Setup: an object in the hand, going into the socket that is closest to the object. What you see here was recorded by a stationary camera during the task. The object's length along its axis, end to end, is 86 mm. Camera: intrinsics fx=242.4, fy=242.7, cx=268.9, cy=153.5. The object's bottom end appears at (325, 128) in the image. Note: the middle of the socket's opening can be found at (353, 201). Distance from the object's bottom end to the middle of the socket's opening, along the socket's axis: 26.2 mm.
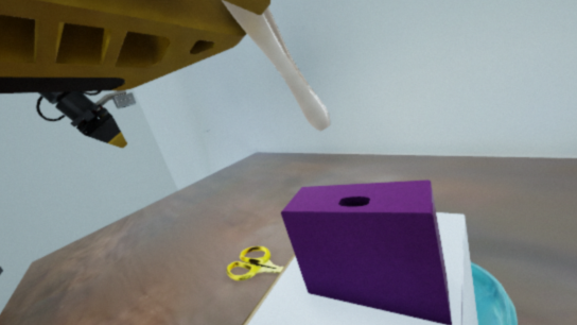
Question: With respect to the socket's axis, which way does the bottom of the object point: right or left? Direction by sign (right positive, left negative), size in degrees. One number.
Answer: 17
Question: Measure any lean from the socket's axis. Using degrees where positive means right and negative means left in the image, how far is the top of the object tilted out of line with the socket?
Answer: -17°
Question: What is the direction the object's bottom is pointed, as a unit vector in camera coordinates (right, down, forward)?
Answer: [0.53, 0.85, -0.01]
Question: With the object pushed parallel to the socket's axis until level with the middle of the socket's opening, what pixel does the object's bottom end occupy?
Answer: (347, 209)
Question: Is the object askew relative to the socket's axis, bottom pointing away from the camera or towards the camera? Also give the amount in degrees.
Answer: towards, 10°
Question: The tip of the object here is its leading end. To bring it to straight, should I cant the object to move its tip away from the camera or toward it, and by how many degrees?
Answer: Tip away from the camera, 10°
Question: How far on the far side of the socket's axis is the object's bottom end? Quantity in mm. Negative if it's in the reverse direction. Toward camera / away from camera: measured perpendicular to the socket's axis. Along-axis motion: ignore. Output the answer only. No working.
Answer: -4.0
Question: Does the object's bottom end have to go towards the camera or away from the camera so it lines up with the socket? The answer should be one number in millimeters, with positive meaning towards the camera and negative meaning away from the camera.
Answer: -4.0
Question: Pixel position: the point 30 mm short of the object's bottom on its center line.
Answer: (268, 38)
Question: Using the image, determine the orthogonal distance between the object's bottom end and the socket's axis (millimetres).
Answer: 4.8 mm
